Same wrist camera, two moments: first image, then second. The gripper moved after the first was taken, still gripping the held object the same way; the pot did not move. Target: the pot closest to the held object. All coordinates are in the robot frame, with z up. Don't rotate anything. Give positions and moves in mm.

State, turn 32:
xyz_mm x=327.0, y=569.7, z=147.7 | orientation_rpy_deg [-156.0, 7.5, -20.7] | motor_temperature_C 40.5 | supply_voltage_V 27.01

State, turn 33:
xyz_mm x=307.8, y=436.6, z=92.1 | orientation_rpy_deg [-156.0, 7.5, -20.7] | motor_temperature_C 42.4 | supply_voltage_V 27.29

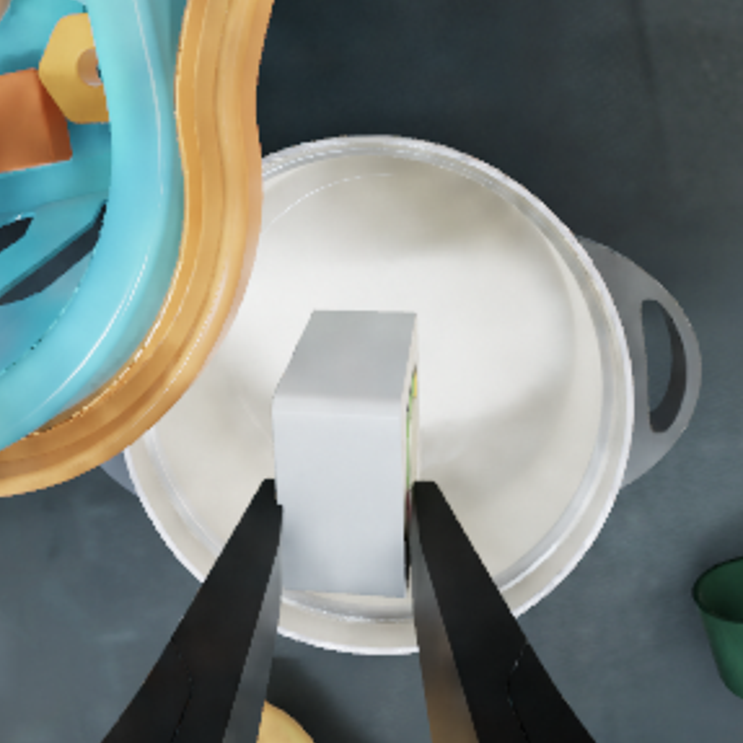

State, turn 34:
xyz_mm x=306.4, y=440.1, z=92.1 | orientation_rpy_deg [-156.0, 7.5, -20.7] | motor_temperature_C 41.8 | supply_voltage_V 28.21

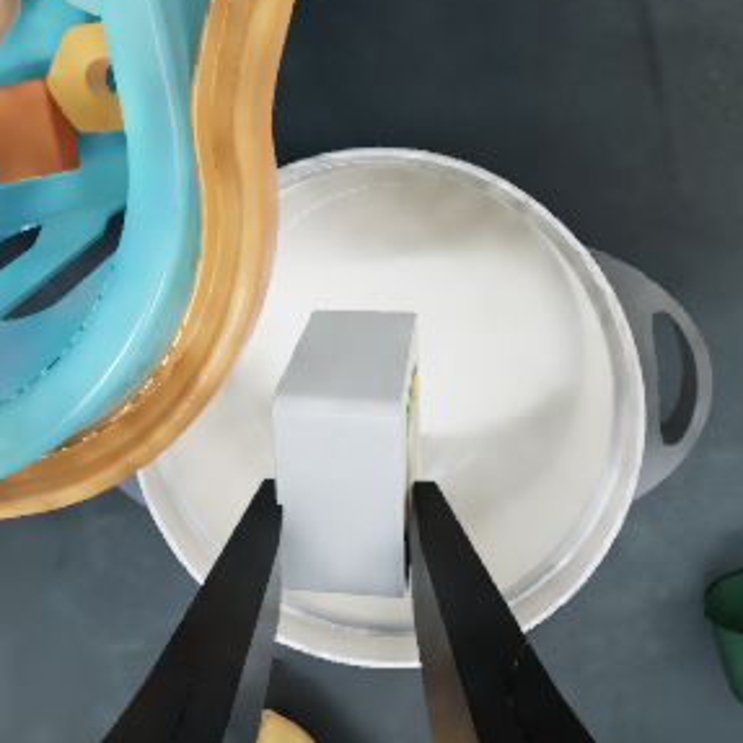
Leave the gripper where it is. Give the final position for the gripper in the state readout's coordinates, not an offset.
x=306.4, y=440.1, z=92.1
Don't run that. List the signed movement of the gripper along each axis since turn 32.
x=-20.6, y=-129.6, z=-55.6
